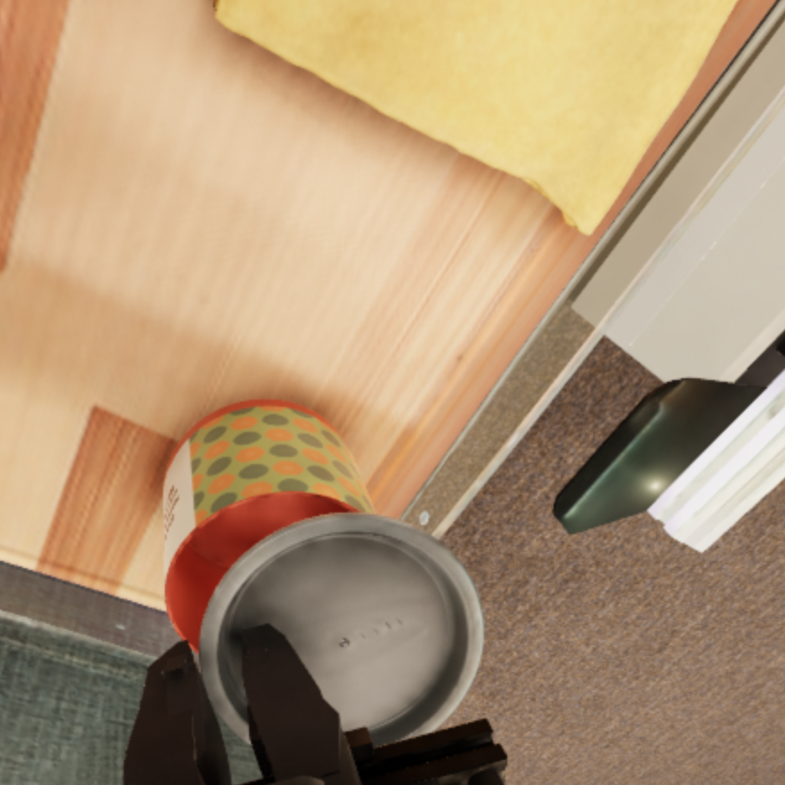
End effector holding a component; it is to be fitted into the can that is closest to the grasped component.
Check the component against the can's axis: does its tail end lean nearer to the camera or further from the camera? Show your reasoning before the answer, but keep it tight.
Leading end at x=338, y=641
10 mm back along its center line: x=345, y=662
If it were straight, that would be at x=347, y=671
The difference has a component of 8.2 px nearer to the camera
At about 3.0 px/mm, that's 8.2 / 3.0 = 2.7 mm
Its tail end leans asin(2.7 / 10) = 16° that way, so its leading end points further from the camera
Answer: Nearer

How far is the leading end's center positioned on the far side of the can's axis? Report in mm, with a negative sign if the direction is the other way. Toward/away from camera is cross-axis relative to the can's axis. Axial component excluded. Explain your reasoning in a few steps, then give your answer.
Leading end at x=338, y=641, can at x=281, y=594
Gap along the axis ≈ 28.8 mm
Pushed straight in, it lands at x=318, y=569
Its miss has a component of 15.6 px nearer to the camera
Scale that way ≈ 2.87 px/mm
Offset = 15.6 / 2.87 = 5.4 mm
Answer: -5.4
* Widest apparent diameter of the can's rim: 223 px
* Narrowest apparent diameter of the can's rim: 173 px
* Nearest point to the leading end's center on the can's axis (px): x=296, y=668
